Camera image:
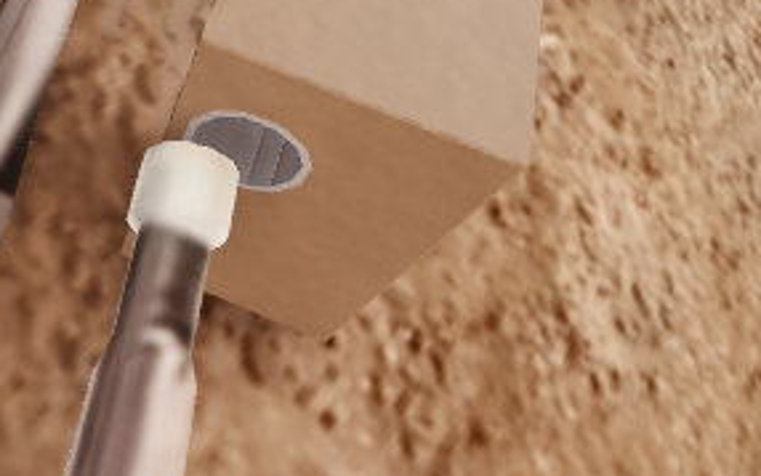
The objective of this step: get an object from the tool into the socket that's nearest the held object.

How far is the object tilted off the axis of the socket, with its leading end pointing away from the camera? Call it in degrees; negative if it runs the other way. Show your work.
If it were straight, the object would be seen about 56° from end-on
It's seen about 60° from end-on
Its back end leans 60 - 56 = 4° further from the camera, so its leading end points nearer to the camera
So: -4

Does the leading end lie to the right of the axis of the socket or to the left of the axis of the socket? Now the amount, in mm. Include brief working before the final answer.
Leading end at [191, 160], socket at [245, 152]
Gap along the axis ≈ 2.1 mm
Pushed straight in, it lands at [194, 152]
Its miss has a component of 47.9 px to the left
Scale that way ≈ 4.86 px/mm
Offset = 47.9 / 4.86 = 9.9 mm
So: Left, 9.9 mm

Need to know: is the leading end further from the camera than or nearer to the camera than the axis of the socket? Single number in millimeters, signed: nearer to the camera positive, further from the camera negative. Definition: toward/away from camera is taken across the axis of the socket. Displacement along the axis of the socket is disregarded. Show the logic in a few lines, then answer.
Leading end at [191, 160], socket at [245, 152]
Gap along the axis ≈ 2.1 mm
Pushed straight in, it lands at [194, 152]
Its miss has a component of 17.4 px further from the camera
Scale that way ≈ 2.74 px/mm
Offset = 17.4 / 2.74 = 6.4 mm
So: -6.4

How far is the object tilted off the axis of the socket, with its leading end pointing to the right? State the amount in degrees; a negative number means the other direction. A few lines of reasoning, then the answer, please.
Leading end at [191, 160]
50 mm back along its center line: [139, 398]
If it were straight, that would be at [105, 381]
The difference has a component of 37.6 px to the right
At about 5.72 px/mm, that's 37.6 / 5.72 = 6.6 mm
Its back end leans asin(6.6 / 50) = 8° that way, so its leading end points to the left
So: -8

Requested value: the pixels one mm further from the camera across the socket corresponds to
2.8

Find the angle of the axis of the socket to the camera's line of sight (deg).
55°

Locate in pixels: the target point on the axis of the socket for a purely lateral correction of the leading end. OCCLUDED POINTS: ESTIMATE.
[242, 161]
